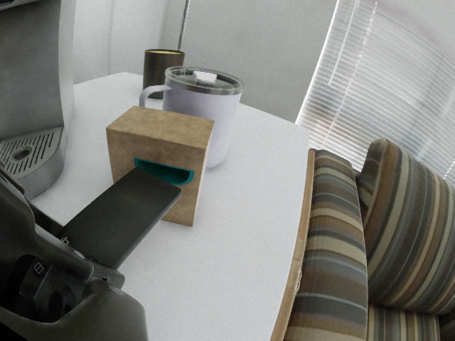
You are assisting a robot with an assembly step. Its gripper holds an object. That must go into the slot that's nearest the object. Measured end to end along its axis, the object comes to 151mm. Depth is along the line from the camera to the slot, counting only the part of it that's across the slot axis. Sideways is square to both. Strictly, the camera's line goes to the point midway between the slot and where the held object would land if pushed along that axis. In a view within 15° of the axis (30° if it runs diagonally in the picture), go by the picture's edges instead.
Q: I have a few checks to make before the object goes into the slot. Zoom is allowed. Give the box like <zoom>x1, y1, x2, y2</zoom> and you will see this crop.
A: <zoom>40, 120, 220, 300</zoom>
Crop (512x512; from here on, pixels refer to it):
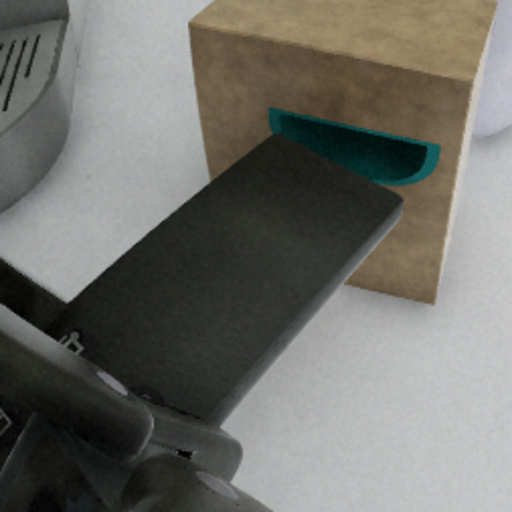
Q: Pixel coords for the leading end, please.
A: [337, 183]
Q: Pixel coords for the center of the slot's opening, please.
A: [350, 152]
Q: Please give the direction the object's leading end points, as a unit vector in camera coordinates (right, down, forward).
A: [0.37, -0.51, 0.78]
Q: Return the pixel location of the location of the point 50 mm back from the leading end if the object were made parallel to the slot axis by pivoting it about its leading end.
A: [256, 363]
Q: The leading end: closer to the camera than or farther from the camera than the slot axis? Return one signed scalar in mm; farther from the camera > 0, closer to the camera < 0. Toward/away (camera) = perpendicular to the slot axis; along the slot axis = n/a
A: -0.7
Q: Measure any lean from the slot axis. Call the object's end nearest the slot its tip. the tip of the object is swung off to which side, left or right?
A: right
